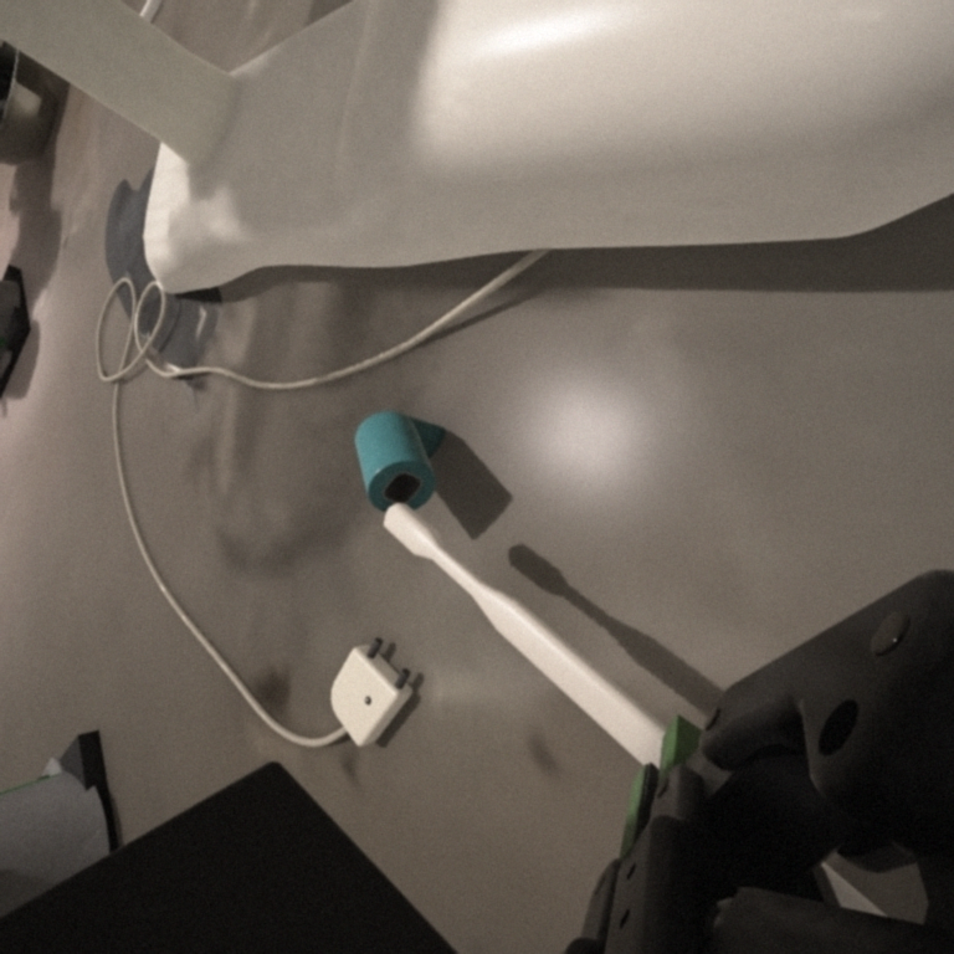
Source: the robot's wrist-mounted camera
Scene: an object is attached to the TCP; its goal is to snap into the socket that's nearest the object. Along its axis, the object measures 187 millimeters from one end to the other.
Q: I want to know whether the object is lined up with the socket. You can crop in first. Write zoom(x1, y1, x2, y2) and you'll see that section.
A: zoom(310, 430, 460, 580)
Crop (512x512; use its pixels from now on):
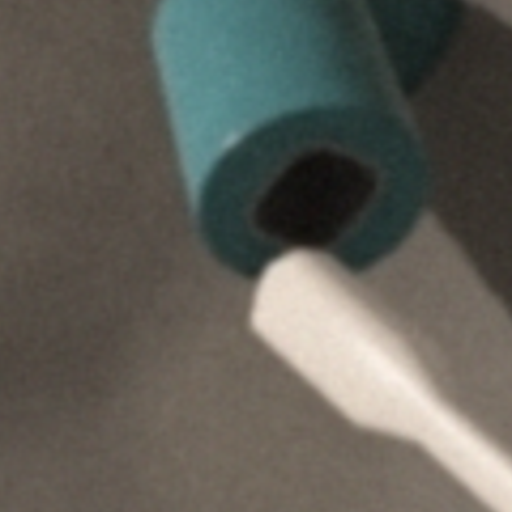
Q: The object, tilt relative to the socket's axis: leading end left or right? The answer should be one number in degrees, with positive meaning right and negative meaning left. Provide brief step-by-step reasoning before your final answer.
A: Leading end at (275, 277)
30 mm back along its center line: (427, 411)
If it were straight, that would be at (325, 457)
The difference has a component of 111.0 px right
At about 9.19 px/mm, that's 111.0 / 9.19 = 12.1 mm
Its back end leans asin(12.1 / 30) = 24° that way, so its leading end points left
Final answer: -24
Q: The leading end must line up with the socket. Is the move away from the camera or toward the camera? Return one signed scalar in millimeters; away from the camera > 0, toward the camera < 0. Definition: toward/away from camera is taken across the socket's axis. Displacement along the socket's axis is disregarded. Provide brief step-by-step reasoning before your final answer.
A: Leading end at (275, 277), socket at (316, 200)
Gap along the axis ≈ 15.4 mm
Pushed straight in, it lands at (253, 198)
Its miss has a component of 18.8 px toward the camera
Scale that way ≈ 5.83 px/mm
Offset = 18.8 / 5.83 = 3.2 mm
Final answer: 3.2
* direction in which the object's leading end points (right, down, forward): [-0.66, -0.46, 0.59]
